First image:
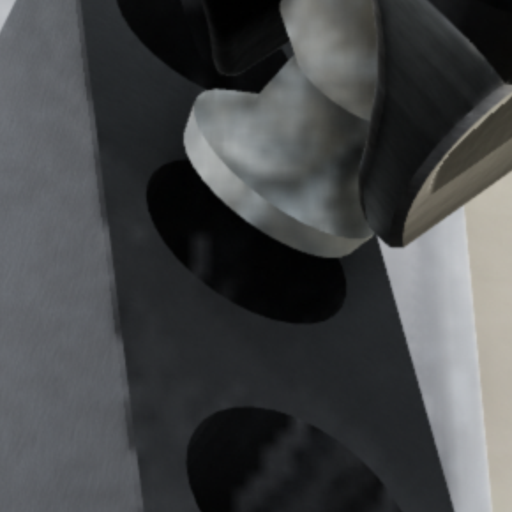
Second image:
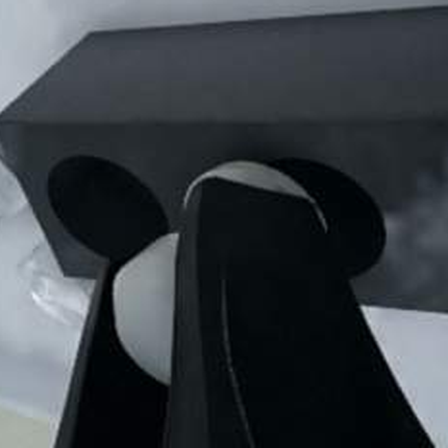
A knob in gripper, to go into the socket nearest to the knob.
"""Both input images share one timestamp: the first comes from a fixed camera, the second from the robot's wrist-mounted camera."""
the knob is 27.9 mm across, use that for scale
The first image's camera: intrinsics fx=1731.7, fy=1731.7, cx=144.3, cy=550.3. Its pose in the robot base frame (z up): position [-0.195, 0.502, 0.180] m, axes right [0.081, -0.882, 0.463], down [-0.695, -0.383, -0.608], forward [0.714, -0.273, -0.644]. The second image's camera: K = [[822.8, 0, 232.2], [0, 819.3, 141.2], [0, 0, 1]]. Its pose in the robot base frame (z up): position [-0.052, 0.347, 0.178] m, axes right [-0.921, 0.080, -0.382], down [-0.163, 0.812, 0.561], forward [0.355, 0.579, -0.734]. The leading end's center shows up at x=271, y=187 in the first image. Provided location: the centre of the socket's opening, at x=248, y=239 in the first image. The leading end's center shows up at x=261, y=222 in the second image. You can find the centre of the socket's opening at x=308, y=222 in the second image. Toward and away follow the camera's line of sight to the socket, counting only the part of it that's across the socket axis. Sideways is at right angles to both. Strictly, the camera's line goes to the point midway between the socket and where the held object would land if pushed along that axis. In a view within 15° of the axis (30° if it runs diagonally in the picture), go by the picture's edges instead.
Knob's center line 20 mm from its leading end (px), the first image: x=363, y=58
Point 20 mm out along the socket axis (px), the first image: x=334, y=115
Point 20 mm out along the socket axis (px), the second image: x=270, y=299
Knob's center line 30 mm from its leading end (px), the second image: x=175, y=333
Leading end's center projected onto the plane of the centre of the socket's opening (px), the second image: x=268, y=209
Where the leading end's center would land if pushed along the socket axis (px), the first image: x=257, y=208
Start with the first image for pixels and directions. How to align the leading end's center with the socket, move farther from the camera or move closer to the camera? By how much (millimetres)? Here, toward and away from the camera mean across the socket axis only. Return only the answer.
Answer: Closer, 7.7 mm
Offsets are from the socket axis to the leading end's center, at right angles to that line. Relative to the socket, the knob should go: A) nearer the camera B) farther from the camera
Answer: A
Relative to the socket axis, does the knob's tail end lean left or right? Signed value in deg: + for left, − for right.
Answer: -1
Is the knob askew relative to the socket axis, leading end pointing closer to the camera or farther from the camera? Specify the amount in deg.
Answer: Closer, 6°
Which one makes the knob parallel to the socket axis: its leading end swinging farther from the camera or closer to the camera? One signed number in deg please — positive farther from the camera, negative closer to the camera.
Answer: 6
